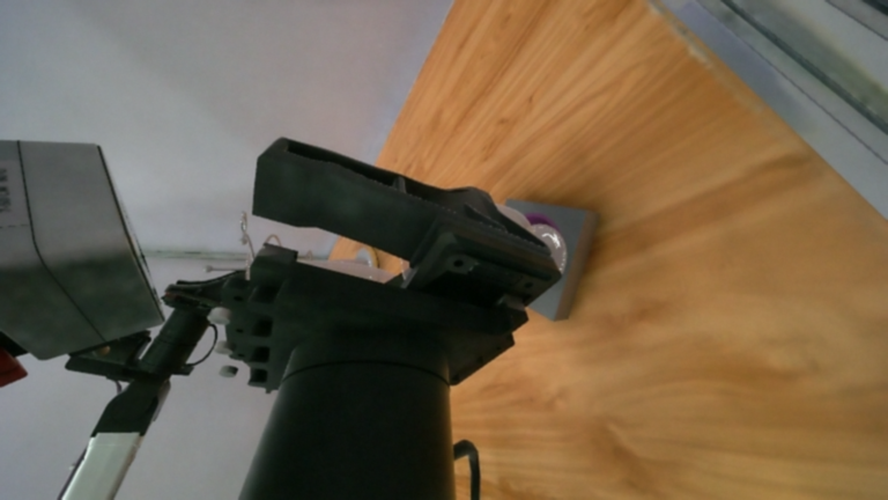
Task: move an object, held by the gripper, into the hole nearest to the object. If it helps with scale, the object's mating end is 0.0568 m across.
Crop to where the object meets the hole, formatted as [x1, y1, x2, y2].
[470, 190, 610, 330]
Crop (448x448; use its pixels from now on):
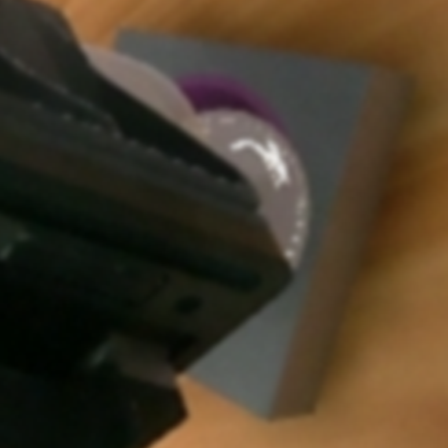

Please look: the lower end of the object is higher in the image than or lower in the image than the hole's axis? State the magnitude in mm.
lower, 6 mm

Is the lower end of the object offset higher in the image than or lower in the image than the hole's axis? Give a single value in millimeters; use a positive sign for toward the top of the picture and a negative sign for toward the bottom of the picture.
-6

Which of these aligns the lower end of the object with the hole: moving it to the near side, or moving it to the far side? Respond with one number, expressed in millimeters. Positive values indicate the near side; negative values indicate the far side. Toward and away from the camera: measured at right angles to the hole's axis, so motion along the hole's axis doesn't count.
-12

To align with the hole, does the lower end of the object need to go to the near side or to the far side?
far side

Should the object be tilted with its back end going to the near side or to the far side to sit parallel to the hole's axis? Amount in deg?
near side, 2 deg
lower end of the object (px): (215, 215)
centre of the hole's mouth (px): (187, 192)
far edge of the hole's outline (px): (107, 186)
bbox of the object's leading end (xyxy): [136, 112, 312, 320]
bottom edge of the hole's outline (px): (178, 299)
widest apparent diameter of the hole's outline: 216 px
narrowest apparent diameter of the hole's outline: 178 px
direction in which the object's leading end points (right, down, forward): [0.84, 0.11, 0.54]
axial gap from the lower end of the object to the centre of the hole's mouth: 3 mm
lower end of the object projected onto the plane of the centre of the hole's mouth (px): (222, 216)
